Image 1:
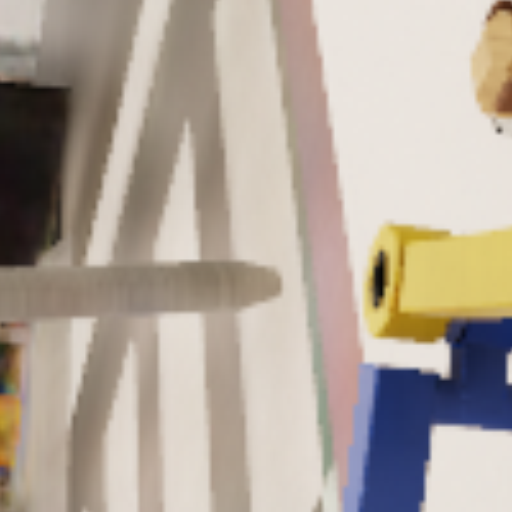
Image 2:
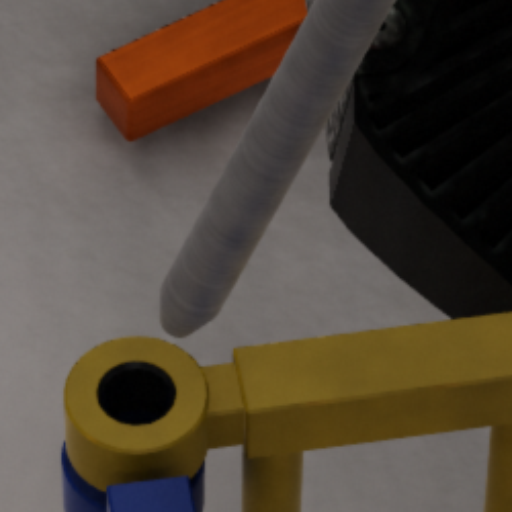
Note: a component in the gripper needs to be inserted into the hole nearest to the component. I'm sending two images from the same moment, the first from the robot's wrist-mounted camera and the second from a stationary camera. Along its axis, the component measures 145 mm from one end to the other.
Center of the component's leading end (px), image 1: [276, 283]
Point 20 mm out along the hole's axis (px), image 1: [218, 260]
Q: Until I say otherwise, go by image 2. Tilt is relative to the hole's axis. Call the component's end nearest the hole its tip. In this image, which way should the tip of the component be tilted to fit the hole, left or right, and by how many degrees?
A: Right, 15 degrees
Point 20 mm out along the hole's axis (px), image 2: [135, 267]
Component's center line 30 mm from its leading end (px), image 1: [36, 294]
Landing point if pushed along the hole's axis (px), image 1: [385, 296]
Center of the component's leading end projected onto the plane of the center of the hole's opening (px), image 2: [177, 405]
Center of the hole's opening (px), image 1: [379, 279]
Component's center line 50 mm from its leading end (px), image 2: [331, 43]
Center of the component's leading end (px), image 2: [177, 321]
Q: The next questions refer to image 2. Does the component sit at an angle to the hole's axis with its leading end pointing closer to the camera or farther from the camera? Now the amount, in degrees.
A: Farther, 7 degrees
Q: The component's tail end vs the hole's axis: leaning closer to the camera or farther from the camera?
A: Closer
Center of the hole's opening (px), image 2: [136, 393]
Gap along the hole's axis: 13.5 mm
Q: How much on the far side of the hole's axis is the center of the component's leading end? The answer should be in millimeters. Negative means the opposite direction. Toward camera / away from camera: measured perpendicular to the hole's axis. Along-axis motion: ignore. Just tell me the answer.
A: -1.5
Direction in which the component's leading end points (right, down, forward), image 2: [-0.28, 0.45, 0.85]
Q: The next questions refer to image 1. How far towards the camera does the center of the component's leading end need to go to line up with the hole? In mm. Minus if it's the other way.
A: -3.7
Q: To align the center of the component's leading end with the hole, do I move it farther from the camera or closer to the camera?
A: Farther
